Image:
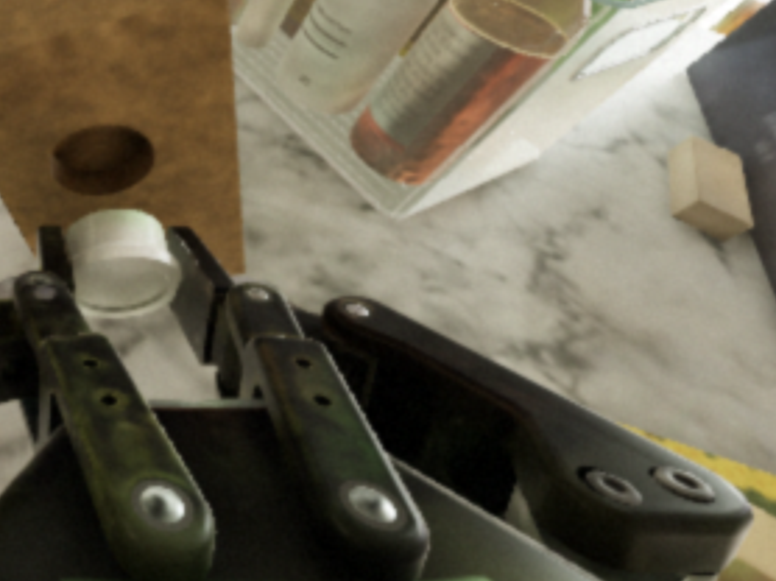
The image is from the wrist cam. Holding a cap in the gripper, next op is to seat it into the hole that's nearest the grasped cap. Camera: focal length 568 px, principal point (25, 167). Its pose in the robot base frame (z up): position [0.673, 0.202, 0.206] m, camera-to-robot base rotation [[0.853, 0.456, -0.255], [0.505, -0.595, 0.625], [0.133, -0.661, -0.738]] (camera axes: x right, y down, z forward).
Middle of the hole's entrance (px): (101, 162)
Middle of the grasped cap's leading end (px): (113, 238)
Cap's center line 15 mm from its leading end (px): (119, 283)
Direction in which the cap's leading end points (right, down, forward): [-0.02, -0.76, 0.65]
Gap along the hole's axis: 17 mm
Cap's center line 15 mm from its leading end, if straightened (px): (119, 283)
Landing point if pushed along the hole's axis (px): (106, 192)

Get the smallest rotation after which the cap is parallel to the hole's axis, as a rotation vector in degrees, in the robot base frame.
[-1, -1, 0]

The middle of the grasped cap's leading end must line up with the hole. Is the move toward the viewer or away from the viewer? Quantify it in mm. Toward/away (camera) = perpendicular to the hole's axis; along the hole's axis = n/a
Toward, 14 mm

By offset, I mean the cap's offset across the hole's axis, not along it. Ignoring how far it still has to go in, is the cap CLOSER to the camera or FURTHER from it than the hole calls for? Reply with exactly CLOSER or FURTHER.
FURTHER

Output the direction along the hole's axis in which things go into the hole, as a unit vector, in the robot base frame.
[-0.52, 0.85, 0.00]

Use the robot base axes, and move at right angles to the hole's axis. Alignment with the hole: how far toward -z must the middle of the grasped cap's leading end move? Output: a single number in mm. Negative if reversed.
-13

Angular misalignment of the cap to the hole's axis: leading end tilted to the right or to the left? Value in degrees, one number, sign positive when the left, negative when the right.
0
